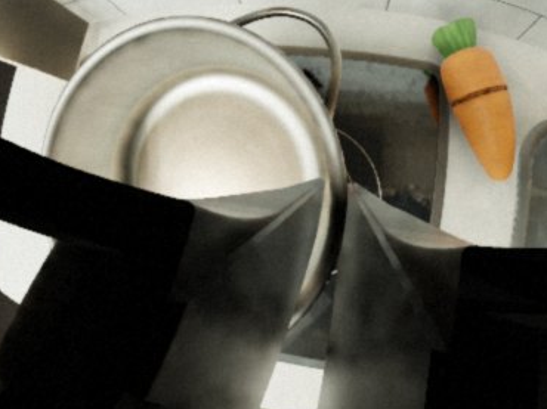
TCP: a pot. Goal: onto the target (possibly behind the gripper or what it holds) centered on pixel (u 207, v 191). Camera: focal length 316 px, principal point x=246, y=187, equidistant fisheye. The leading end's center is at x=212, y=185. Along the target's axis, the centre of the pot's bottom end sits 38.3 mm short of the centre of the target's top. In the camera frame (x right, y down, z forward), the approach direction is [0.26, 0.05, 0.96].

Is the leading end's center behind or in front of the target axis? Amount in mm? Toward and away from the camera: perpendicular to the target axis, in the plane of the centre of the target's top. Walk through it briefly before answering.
Leading end at x=212, y=185, target at x=207, y=191
Gap along the axis ≈ 38.3 mm
Pushed straight on, it lands at x=235, y=188
Its miss has a component of 28.1 px toward the viewer
Scale that way ≈ 1.58 px/mm
Offset = 28.1 / 1.58 = 17.8 mm
So: In front, 17.8 mm
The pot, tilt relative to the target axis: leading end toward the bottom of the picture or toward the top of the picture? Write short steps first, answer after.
Leading end at x=212, y=185
30 mm back along its center line: x=181, y=191
If it were straight, that would be at x=183, y=180
The difference has a component of 10.9 px toward the bottom of the picture
At about 2.6 px/mm, that's 10.9 / 2.6 = 4.2 mm
Its rear end leans asin(4.2 / 30) = 8° that way, so its leading end points toward the top of the picture
So: Up
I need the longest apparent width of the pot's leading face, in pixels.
203 px
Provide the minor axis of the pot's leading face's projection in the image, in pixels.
188 px
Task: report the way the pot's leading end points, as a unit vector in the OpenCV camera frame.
[0.29, -0.09, 0.95]
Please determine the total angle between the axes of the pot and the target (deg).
8 degrees
